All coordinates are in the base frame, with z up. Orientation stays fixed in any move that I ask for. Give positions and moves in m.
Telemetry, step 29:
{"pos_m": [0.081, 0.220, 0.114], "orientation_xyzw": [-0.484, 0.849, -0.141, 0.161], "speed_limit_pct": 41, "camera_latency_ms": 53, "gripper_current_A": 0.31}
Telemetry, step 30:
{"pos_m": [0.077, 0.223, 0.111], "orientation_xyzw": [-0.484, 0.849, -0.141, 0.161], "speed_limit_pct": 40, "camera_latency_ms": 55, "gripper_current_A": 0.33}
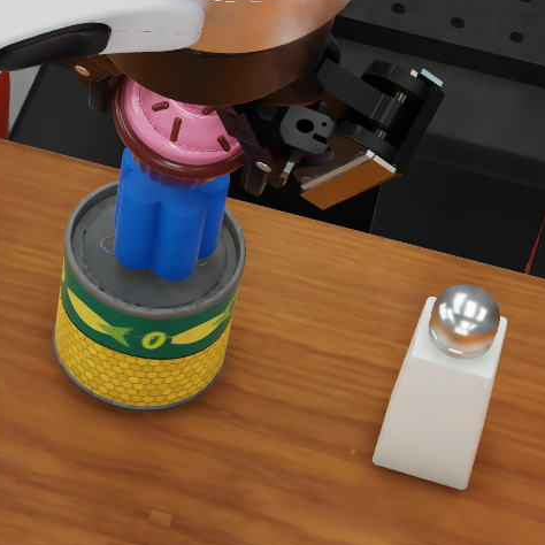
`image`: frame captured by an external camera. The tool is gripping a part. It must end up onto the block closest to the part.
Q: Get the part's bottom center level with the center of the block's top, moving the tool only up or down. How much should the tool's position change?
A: [0.000, 0.000, -0.012]
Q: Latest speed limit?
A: 40%
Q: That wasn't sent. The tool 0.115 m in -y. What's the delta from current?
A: [0.000, -0.115, 0.000]
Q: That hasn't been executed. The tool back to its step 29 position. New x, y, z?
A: [0.081, 0.220, 0.114]
